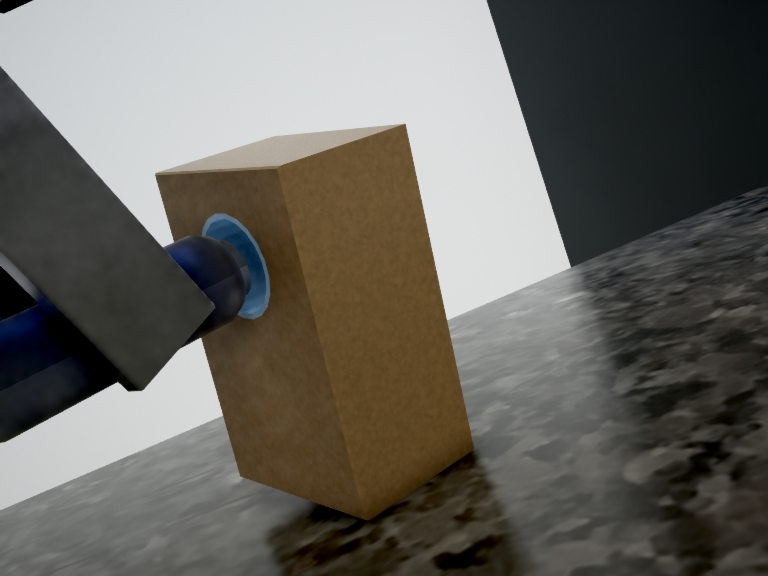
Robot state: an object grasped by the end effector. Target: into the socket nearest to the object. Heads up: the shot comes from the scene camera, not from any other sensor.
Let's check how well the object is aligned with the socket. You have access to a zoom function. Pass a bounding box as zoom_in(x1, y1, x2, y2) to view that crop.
zoom_in(30, 90, 440, 500)
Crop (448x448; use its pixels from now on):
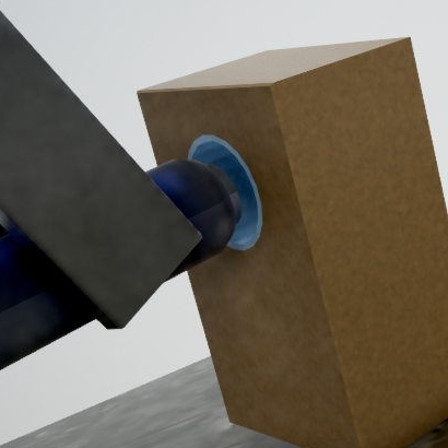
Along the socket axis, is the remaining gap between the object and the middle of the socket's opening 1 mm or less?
Yes
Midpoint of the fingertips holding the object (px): (116, 283)
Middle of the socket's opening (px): (223, 193)
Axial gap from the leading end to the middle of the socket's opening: 1 mm
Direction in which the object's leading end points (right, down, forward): [0.70, -0.40, 0.60]
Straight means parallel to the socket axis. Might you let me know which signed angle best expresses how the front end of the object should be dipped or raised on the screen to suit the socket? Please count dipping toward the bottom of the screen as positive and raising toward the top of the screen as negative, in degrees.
+3.8°
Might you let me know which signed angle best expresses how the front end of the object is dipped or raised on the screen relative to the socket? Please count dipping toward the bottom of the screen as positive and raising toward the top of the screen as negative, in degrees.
-3.8°
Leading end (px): (220, 194)
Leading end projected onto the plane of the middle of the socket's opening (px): (222, 193)
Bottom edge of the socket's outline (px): (244, 243)
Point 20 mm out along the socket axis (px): (141, 226)
